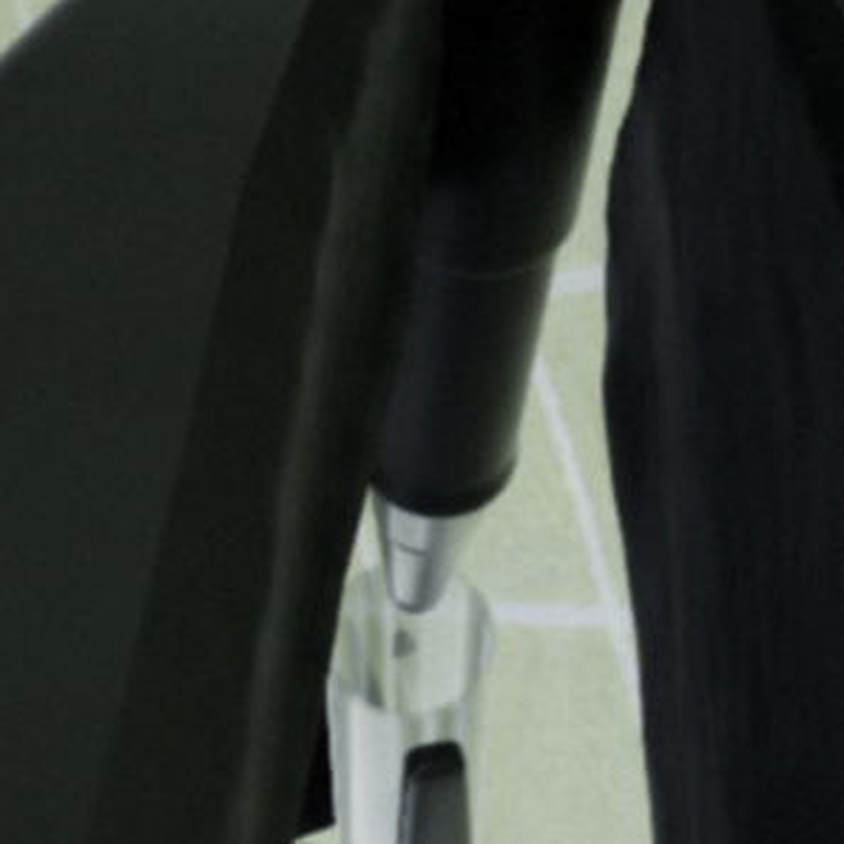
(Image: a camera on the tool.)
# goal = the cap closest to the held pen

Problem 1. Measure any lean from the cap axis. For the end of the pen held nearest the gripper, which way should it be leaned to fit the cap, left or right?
left
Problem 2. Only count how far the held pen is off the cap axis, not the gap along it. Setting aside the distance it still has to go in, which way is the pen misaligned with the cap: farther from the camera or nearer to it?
Farther
